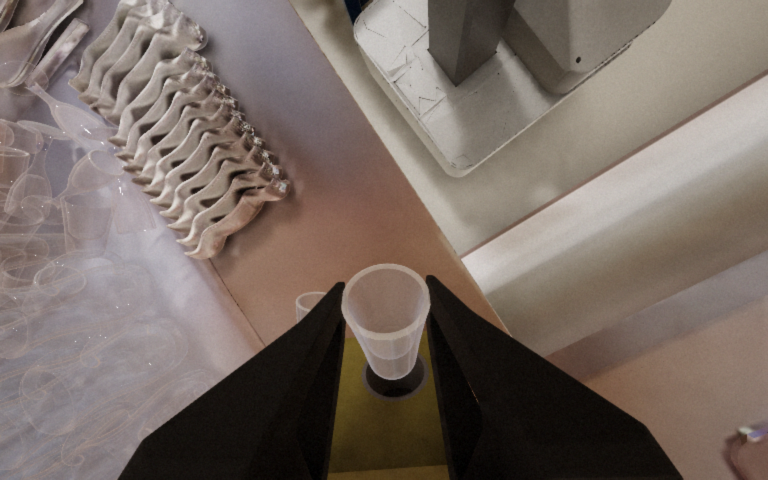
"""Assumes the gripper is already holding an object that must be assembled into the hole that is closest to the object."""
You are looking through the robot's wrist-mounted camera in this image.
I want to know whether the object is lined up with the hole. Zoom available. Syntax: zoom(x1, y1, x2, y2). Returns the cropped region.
zoom(270, 240, 490, 460)
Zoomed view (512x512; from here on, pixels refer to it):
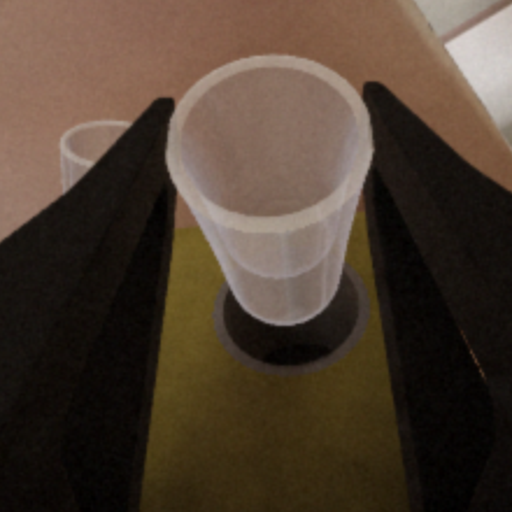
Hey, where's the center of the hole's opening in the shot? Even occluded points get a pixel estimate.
[290, 303]
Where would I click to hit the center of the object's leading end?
[284, 267]
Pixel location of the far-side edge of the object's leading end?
[277, 215]
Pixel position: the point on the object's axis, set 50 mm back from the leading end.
[268, 133]
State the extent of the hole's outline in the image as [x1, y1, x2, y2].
[222, 253, 359, 365]
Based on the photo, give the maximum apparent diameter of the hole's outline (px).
136 px
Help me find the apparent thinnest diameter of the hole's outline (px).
112 px
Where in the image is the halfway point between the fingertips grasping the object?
[268, 116]
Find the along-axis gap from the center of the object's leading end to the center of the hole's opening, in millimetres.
9.9 mm
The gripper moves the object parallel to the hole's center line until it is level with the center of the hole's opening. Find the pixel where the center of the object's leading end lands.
[288, 301]
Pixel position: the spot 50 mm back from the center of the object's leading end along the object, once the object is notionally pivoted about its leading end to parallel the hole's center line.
[258, 63]
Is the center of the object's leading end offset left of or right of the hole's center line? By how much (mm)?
Left, 0.4 mm
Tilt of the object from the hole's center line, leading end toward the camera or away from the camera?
Away
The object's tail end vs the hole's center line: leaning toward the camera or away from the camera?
Toward
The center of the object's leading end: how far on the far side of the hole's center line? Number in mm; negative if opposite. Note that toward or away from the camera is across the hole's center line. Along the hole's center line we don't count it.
0.7
